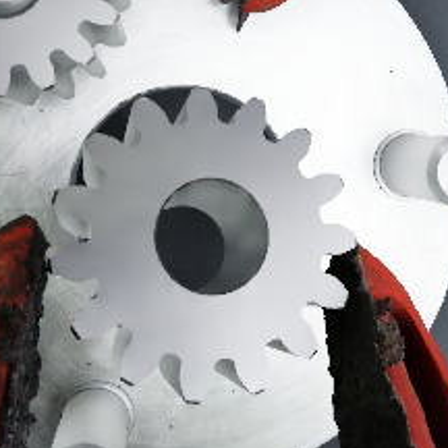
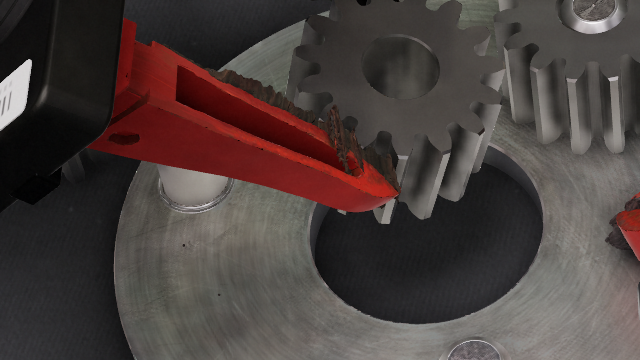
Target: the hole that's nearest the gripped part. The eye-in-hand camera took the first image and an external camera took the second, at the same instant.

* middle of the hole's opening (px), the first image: [184, 198]
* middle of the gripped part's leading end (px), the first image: [182, 248]
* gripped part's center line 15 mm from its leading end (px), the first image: [198, 241]
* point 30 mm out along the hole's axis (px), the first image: [193, 216]
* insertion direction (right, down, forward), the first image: [-0.15, -0.04, 0.99]
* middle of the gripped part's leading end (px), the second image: [381, 136]
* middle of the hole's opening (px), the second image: [425, 224]
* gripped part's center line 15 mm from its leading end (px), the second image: [392, 96]
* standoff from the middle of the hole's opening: 29.4 mm
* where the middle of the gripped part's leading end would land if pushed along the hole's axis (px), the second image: [398, 221]
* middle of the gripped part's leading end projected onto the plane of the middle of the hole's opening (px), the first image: [176, 223]
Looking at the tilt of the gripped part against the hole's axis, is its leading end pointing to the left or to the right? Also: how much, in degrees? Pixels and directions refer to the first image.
7° left
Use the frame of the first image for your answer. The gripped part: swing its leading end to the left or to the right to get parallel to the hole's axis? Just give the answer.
right
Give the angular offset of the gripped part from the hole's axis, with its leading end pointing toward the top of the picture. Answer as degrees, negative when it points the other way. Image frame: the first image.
-15
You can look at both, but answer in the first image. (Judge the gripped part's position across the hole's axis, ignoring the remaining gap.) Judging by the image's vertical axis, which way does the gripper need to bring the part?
Up
